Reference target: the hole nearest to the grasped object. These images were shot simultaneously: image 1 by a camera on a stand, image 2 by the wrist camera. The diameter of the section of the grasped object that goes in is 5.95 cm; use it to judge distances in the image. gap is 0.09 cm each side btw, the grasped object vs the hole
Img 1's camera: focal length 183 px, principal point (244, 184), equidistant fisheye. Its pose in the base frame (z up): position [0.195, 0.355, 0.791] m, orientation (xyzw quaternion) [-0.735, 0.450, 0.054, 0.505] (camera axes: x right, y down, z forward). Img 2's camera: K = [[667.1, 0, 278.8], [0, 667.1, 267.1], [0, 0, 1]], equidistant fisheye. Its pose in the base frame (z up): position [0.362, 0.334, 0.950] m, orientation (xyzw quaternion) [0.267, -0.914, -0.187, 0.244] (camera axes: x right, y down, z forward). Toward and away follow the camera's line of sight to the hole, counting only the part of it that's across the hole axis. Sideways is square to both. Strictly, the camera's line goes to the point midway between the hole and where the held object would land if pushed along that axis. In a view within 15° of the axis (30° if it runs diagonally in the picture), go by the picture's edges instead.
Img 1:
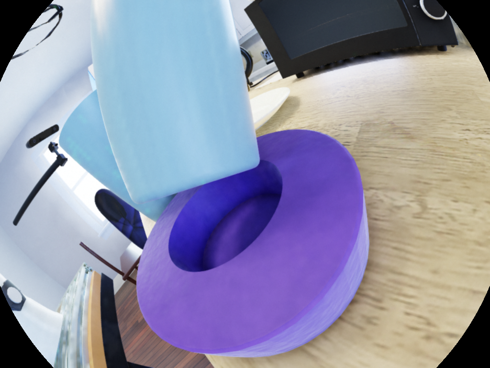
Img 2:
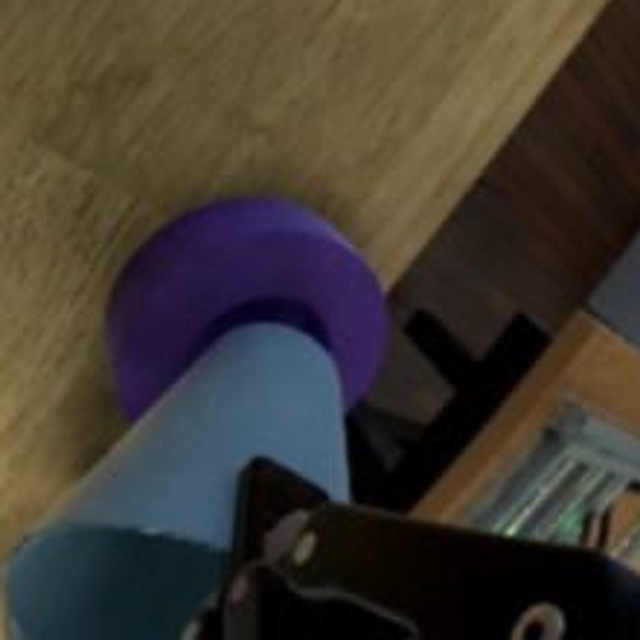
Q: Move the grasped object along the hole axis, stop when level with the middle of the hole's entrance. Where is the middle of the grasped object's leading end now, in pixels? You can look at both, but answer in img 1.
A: (217, 206)
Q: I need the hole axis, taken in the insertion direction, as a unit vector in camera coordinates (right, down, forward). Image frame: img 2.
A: [-0.35, -0.47, 0.81]
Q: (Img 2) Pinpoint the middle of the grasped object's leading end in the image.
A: (271, 382)
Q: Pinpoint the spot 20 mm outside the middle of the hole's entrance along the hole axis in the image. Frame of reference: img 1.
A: (186, 174)
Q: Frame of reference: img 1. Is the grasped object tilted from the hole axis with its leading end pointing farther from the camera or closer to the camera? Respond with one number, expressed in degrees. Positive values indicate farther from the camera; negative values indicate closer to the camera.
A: -19
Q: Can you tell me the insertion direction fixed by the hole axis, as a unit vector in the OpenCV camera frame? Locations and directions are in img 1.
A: [0.53, 0.69, 0.48]
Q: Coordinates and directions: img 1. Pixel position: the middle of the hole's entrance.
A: (217, 207)
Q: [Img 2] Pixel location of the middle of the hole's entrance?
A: (259, 362)
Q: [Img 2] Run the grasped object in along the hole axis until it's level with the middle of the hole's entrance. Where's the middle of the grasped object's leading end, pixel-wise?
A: (259, 362)
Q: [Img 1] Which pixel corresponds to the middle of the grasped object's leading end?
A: (197, 185)
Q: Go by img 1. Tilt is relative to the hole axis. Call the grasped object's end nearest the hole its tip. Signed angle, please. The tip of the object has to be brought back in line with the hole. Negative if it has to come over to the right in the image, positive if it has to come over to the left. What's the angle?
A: -25°
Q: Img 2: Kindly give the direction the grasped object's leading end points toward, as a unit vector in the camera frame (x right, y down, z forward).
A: [0.17, -0.36, 0.91]
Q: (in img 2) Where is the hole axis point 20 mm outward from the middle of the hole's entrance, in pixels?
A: (276, 393)
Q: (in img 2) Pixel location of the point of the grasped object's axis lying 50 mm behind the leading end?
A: (242, 463)
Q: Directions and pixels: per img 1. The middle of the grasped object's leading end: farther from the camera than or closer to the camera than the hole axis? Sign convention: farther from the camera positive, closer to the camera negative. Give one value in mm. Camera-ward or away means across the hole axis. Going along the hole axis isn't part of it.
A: -0.3
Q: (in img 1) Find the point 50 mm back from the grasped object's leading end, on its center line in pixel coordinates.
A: (170, 78)
